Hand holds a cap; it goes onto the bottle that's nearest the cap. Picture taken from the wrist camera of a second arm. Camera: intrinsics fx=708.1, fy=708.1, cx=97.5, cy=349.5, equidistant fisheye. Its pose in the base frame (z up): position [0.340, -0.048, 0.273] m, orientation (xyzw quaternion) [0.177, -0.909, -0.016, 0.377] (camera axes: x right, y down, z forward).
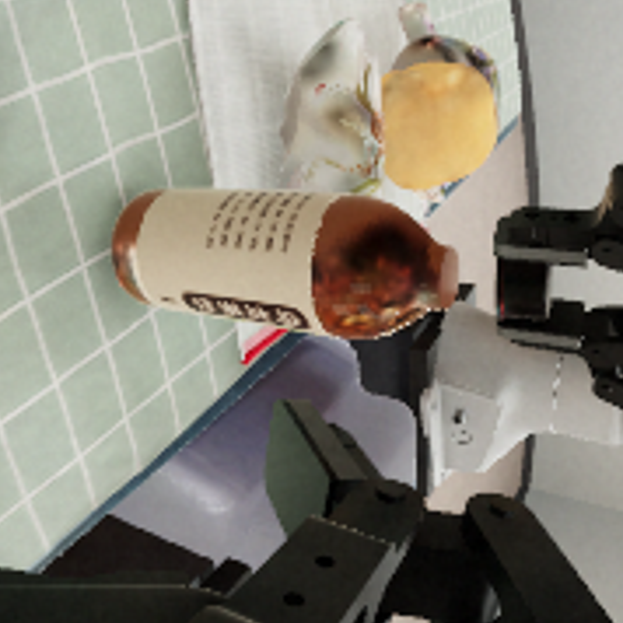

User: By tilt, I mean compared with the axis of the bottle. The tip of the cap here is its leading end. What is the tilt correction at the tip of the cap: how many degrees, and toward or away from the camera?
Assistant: 7° away from the camera
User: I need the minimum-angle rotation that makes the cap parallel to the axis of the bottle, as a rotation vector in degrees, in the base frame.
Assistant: [-5, 5, 0]
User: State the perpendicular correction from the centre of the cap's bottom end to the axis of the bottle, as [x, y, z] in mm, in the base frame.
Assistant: [0.1, 3.1, 0.0]
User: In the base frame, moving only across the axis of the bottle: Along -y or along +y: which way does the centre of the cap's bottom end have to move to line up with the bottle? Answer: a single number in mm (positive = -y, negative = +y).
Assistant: -3.1
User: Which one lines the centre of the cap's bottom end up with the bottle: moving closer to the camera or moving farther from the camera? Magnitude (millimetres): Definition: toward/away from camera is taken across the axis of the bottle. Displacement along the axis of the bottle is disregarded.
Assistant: Hard to tell from this view: somewhere between 6.0 mm closer and 14.0 mm farther. I'd look again from closer, or from another side.
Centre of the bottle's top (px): [449, 278]
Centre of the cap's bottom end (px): [500, 277]
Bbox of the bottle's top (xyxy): [439, 246, 459, 309]
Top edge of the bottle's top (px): [452, 246]
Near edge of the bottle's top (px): [439, 277]
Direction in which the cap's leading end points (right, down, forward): [-0.76, -0.10, 0.64]
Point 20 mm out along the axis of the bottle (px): [494, 284]
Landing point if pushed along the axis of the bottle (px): [451, 271]
